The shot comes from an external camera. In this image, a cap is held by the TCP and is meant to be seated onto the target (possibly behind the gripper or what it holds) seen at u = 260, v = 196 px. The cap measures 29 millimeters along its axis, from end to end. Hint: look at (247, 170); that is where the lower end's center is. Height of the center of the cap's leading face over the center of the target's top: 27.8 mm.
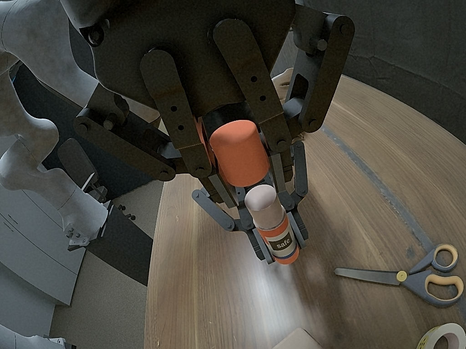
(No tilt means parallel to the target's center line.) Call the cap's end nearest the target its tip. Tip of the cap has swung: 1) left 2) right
1
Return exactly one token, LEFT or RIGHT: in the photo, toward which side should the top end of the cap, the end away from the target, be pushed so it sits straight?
LEFT
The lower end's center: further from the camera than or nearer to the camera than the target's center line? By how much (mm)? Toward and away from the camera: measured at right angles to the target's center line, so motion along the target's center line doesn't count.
2.2 mm nearer
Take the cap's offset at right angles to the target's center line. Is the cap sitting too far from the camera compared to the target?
No
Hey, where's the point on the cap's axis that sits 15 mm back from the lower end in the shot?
(239, 151)
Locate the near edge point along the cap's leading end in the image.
(253, 184)
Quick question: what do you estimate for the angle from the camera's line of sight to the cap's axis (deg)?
51.2
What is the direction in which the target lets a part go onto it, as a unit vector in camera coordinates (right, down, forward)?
[0.39, 0.70, 0.60]
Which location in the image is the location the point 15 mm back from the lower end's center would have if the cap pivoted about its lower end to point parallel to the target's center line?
(237, 152)
